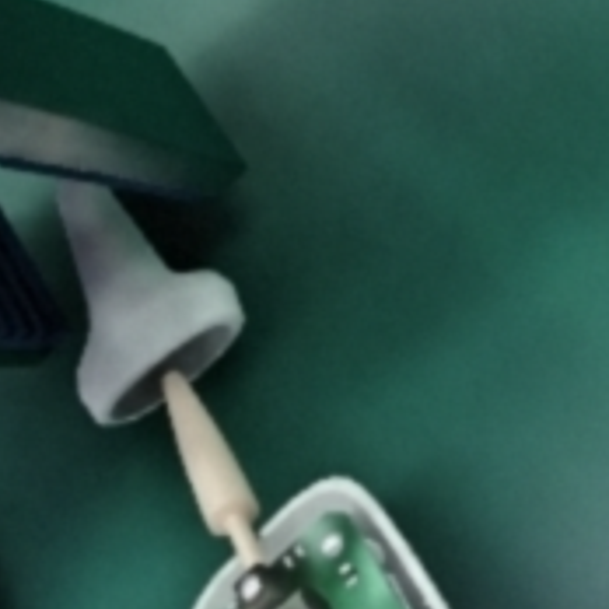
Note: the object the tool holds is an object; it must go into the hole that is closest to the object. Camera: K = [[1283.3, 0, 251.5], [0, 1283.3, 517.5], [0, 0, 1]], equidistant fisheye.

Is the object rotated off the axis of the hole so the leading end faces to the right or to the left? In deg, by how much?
Right, 1°

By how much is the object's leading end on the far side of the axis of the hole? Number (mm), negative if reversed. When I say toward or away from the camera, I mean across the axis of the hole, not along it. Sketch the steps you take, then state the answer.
Leading end at (171, 379), hole at (169, 372)
Gap along the axis ≈ 1.4 mm
Pushed straight in, it lands at (167, 370)
Its miss has a component of 3.1 px nearer to the camera
Scale that way ≈ 3.2 px/mm
Offset = 3.1 / 3.2 = 1.0 mm
Answer: -1.0

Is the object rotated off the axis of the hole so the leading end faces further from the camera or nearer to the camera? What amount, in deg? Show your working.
If it were straight, the object would be seen about 65° from end-on
It's seen about 48° from end-on
Its rear end leans 65 - 48 = 17° nearer to the camera, so its leading end points further from the camera
Answer: Further, 17°

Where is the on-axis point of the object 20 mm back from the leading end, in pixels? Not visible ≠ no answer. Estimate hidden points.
(221, 489)

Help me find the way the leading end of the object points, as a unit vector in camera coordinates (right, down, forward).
[-0.34, -0.74, 0.58]

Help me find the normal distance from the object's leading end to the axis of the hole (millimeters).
1.0 mm
